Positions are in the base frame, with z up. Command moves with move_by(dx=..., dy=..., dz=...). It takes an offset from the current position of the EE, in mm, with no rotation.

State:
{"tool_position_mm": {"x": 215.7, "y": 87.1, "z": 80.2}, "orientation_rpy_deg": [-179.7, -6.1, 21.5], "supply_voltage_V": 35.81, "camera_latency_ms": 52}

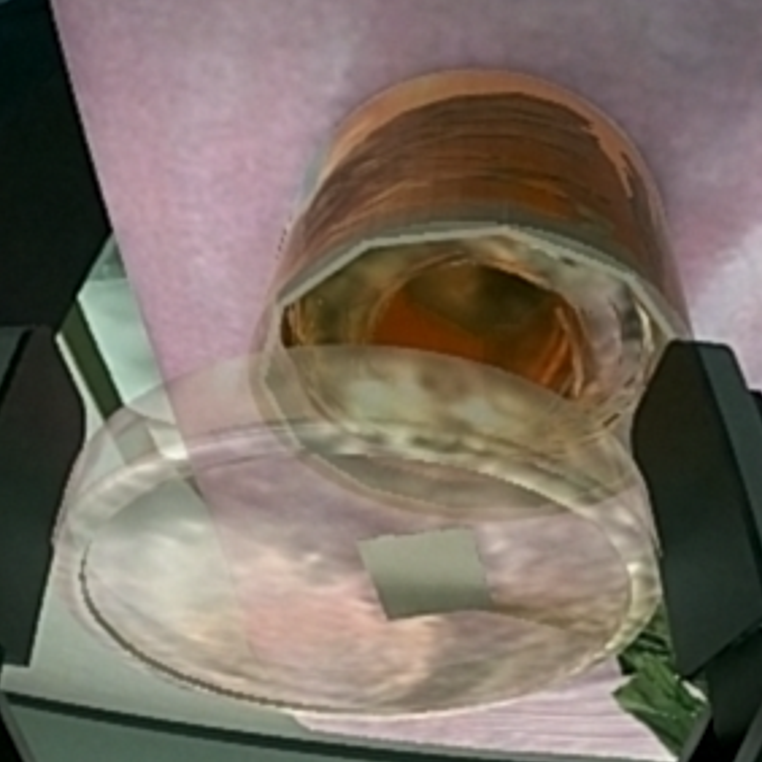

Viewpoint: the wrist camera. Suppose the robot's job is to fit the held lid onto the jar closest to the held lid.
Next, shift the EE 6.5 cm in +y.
move_by(dx=0.0, dy=65.0, dz=0.0)
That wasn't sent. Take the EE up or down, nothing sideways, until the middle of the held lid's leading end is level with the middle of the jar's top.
move_by(dx=0.0, dy=0.0, dz=-38.2)
